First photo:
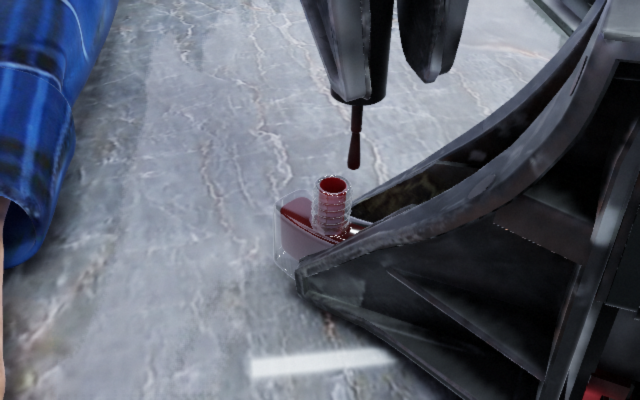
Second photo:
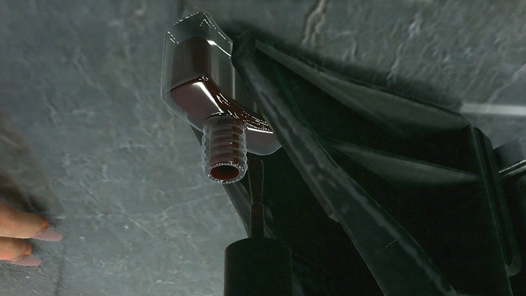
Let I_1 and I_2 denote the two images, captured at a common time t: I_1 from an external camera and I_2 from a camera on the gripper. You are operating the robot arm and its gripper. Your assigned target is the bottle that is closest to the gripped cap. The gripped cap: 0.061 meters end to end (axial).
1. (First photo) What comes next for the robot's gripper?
Shift the gripped cap 6 mm left and 8 mm toward the camera. Then push it straight in.
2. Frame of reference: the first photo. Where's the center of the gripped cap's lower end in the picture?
[353, 167]
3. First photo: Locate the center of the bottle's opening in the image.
[333, 184]
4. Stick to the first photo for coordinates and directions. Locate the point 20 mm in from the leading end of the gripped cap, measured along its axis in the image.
[356, 108]
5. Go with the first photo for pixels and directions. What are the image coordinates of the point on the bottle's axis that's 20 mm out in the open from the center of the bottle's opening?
[335, 126]
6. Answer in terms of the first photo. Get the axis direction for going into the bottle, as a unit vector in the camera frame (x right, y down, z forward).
[-0.02, 0.76, 0.65]
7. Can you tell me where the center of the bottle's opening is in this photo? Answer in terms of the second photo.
[224, 172]
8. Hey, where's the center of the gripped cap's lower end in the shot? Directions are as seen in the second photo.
[255, 160]
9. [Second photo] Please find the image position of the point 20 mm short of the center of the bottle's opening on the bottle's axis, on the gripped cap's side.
[224, 244]
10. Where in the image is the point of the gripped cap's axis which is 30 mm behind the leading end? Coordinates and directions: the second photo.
[257, 273]
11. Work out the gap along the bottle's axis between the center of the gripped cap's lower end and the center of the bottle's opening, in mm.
0 mm
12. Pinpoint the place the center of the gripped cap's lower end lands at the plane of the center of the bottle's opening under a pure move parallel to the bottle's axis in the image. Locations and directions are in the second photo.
[255, 159]
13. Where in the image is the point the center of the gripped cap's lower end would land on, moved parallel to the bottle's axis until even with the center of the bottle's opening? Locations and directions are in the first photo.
[353, 168]
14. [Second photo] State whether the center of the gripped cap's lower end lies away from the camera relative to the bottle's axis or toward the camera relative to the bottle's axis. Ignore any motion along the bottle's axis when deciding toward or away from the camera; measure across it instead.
toward
